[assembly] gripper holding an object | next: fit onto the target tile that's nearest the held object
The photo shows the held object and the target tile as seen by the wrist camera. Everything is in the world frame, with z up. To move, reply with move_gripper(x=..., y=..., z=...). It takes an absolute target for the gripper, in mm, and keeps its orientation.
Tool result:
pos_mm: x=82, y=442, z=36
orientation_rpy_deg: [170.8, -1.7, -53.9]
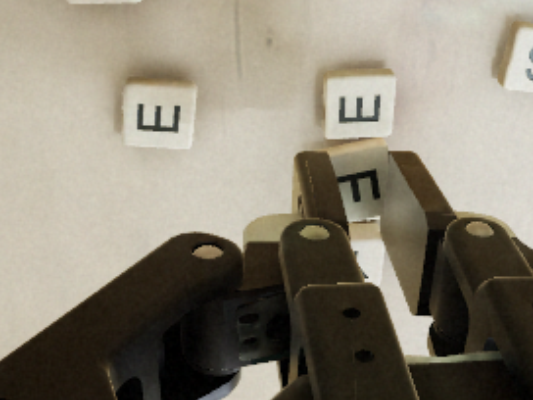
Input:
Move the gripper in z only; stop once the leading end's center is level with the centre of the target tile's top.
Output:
move_gripper(x=82, y=442, z=7)

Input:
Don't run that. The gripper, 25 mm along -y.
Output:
move_gripper(x=82, y=417, z=36)
